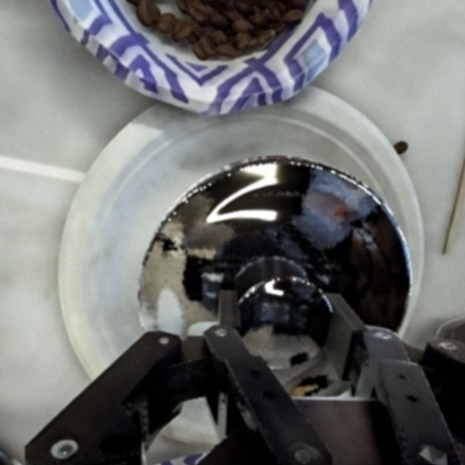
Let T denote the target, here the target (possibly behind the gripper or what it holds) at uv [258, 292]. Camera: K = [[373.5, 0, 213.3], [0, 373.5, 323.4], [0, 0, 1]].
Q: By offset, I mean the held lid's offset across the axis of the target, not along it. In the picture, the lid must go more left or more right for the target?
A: More right
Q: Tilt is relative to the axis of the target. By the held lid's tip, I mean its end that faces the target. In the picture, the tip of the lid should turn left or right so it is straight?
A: left
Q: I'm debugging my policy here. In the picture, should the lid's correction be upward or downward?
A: Downward
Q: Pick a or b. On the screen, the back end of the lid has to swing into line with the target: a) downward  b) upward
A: b
